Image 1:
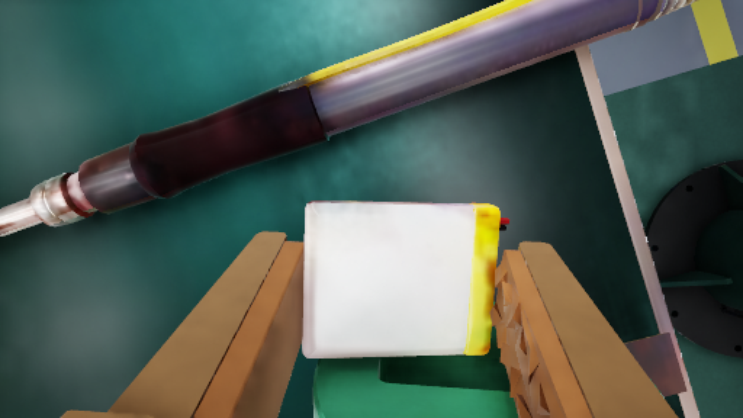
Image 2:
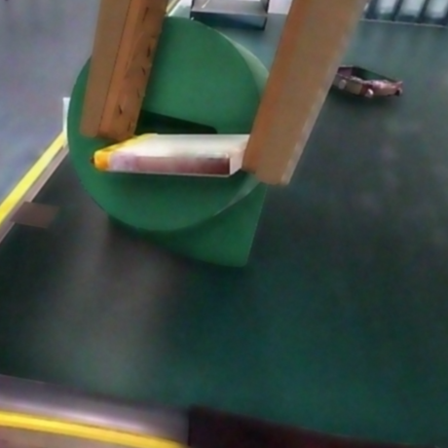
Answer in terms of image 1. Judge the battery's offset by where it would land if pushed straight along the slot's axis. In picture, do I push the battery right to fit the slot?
Yes
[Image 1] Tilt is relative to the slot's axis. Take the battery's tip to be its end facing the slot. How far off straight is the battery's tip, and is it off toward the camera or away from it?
12.2°, toward the camera
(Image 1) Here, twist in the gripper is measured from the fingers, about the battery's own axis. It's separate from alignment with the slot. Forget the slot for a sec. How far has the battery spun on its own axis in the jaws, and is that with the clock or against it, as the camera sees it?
12.8 degrees against the clock
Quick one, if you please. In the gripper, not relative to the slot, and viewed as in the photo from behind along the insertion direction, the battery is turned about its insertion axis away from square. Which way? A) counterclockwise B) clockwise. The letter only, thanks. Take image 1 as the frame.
A
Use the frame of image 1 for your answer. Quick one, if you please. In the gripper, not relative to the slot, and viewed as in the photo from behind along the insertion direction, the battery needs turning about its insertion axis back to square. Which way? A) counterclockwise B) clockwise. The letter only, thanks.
B
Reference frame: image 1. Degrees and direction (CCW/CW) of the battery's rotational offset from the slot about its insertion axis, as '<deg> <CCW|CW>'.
13.4 CCW
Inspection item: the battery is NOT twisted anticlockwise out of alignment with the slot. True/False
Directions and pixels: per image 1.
False
